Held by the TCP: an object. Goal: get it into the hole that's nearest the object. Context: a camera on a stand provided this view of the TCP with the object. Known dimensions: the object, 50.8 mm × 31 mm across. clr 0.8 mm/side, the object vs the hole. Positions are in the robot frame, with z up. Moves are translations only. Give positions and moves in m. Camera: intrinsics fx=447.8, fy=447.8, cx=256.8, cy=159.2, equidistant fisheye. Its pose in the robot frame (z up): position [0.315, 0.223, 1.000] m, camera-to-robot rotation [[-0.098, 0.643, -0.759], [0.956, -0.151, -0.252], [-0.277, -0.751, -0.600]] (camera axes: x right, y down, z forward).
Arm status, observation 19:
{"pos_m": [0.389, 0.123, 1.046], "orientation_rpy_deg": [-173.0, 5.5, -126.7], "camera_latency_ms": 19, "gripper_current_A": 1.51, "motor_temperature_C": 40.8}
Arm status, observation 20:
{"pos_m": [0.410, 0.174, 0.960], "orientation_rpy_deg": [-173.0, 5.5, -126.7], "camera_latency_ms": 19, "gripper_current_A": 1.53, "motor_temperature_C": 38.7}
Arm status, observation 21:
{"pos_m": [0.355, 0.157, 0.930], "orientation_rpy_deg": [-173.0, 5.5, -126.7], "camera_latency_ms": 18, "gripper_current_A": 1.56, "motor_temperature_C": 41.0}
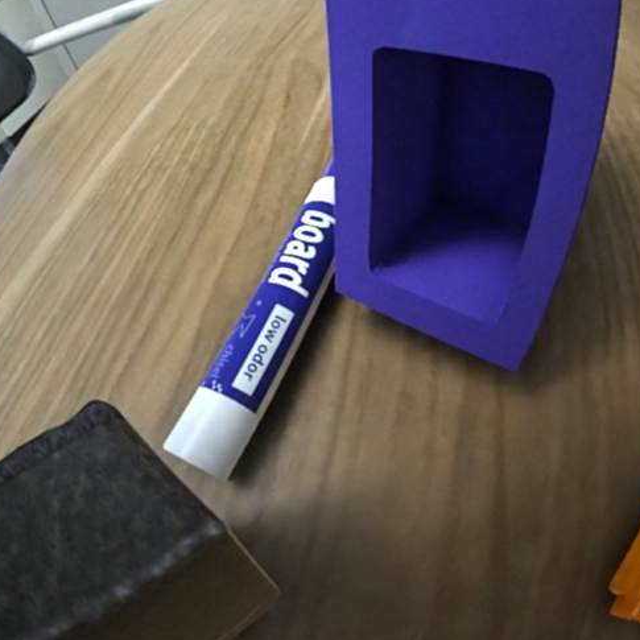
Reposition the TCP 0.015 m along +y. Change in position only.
[0.000, 0.015, 0.000]
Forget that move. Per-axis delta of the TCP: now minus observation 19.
[-0.034, 0.034, -0.116]
